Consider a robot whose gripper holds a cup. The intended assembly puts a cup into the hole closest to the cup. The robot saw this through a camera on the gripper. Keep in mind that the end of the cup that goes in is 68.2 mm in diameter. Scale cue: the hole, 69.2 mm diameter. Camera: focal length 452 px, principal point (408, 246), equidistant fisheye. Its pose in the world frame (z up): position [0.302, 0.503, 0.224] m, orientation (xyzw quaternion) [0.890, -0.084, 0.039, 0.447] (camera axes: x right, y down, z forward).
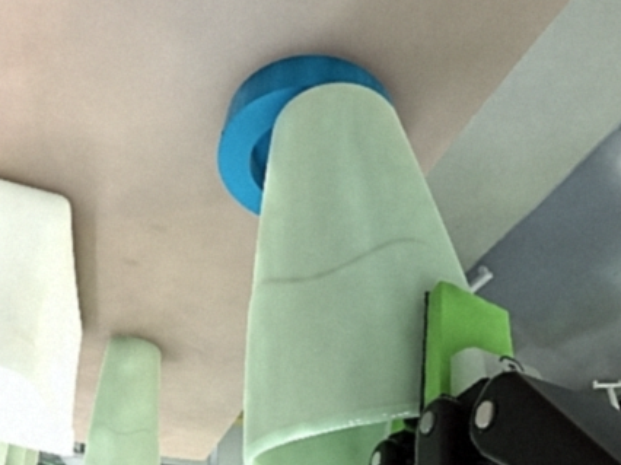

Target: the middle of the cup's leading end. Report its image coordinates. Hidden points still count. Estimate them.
(336, 135)
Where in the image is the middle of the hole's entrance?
(310, 166)
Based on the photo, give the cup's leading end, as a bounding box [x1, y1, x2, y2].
[273, 81, 398, 181]
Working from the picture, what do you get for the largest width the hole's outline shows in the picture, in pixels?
122 px
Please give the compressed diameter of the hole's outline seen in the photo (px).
91 px
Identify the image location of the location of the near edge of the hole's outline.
(308, 116)
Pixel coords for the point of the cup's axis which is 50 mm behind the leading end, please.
(344, 203)
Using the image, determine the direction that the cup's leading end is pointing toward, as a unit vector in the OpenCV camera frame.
[-0.19, -0.77, 0.61]
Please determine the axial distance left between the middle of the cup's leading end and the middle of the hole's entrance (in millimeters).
3.1 mm
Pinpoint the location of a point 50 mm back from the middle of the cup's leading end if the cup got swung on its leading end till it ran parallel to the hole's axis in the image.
(340, 205)
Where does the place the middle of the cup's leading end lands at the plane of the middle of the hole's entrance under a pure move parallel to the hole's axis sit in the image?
(336, 132)
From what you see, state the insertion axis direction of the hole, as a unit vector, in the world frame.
[0.00, 0.00, -1.00]
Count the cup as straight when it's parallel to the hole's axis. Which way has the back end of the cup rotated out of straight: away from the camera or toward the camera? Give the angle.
Toward the camera, 2°
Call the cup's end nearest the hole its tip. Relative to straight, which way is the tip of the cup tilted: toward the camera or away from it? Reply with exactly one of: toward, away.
away
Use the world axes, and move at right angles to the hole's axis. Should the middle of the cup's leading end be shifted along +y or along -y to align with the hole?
-y
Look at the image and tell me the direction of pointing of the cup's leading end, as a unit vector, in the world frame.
[-0.05, -0.02, -1.00]
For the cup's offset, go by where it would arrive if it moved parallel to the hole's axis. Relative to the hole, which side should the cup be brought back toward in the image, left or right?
Left
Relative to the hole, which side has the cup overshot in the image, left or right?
Right
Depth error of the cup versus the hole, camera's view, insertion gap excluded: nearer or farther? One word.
nearer
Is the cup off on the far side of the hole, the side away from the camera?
No
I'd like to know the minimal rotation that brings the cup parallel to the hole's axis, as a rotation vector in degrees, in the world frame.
[1, -3, 0]
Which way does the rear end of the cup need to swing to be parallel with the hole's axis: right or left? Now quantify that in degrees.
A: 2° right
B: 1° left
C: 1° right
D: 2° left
D
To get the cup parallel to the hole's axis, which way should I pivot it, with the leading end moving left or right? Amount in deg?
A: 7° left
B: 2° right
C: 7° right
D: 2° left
B
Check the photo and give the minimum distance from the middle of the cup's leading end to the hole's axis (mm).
28.0 mm
